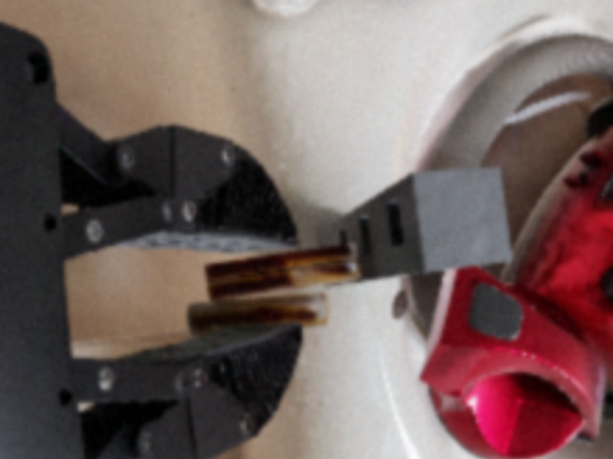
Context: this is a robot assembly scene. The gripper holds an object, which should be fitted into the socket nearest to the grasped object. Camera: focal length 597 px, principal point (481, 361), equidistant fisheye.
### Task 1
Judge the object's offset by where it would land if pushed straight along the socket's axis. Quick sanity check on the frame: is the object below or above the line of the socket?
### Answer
Below
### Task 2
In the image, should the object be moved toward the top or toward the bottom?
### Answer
Top
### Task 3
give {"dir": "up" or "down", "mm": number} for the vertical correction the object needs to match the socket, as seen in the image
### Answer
{"dir": "up", "mm": 9}
